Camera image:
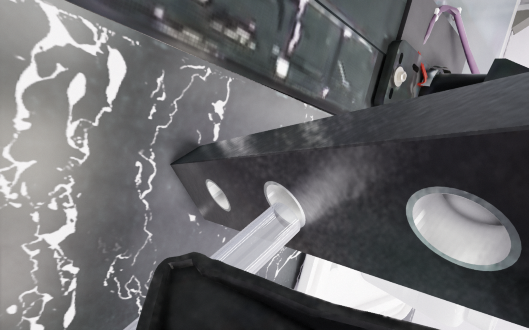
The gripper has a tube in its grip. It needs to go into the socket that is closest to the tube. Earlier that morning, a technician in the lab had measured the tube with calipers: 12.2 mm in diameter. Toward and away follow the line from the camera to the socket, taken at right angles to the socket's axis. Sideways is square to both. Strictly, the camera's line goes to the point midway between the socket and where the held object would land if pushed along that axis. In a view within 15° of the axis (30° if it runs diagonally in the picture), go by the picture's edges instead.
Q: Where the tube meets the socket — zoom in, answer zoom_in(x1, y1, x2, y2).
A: zoom_in(210, 140, 350, 280)
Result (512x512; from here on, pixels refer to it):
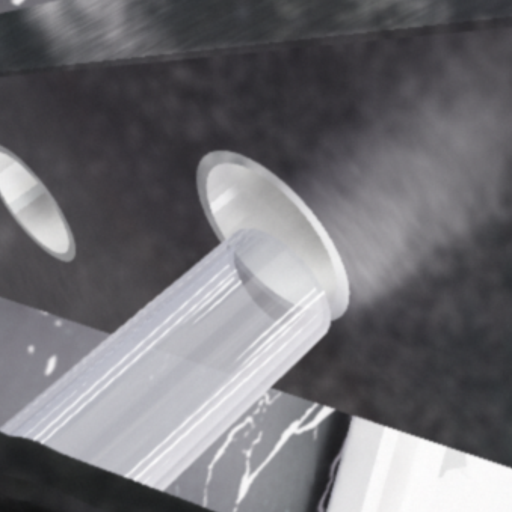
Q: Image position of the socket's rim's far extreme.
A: (242,262)
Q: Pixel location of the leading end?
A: (277,284)
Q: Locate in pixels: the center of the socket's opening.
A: (269,237)
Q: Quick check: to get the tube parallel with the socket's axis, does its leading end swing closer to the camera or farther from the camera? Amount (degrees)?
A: 6 degrees closer
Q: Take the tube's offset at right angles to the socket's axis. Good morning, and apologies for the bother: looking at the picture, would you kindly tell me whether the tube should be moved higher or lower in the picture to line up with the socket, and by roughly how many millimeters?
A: Higher, by 4 mm
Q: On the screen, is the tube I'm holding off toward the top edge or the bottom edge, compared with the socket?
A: bottom
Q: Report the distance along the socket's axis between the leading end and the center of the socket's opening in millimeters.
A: 2 mm
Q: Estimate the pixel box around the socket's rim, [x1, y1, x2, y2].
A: [206, 163, 337, 309]
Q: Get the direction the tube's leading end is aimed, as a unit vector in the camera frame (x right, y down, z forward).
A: [0.68, -0.49, 0.55]
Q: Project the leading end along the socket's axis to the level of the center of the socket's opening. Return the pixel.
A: (292,271)
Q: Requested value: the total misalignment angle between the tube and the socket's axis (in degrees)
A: 6
